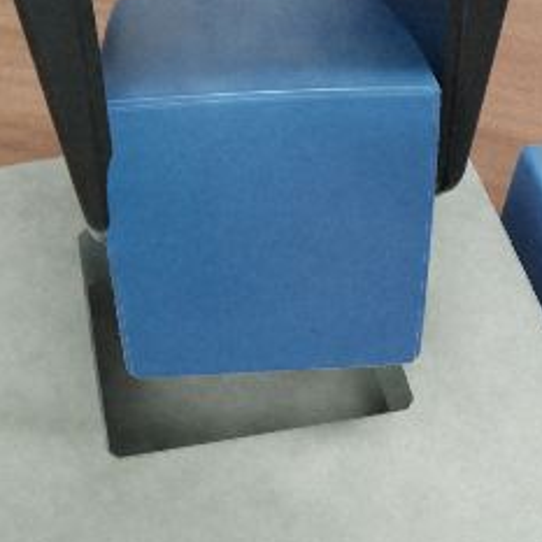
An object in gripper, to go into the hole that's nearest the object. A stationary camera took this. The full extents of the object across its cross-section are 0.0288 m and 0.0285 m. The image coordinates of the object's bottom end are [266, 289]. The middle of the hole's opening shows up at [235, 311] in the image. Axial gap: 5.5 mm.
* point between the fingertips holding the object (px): [285, 208]
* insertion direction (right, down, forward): [0.02, 0.54, 0.84]
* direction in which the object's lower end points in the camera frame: [0.06, 0.74, 0.67]
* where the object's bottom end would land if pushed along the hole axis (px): [265, 321]
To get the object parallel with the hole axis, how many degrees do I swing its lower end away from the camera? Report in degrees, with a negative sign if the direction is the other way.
+15
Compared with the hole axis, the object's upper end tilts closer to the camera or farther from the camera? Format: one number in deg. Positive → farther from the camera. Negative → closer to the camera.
+15
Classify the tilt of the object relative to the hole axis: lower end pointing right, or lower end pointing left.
right
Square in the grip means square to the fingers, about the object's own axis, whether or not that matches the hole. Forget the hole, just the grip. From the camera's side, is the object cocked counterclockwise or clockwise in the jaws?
clockwise
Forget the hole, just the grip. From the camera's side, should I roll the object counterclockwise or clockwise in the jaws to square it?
counterclockwise
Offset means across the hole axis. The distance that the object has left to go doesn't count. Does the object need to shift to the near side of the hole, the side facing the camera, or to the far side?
far
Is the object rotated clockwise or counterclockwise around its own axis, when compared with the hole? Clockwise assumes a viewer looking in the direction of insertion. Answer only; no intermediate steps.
clockwise
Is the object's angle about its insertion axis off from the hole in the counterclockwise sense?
No.
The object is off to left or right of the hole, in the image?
Right
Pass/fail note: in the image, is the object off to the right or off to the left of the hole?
Off to the right
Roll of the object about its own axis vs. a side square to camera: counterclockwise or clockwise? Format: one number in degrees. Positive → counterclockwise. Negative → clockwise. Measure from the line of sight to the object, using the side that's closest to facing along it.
+2
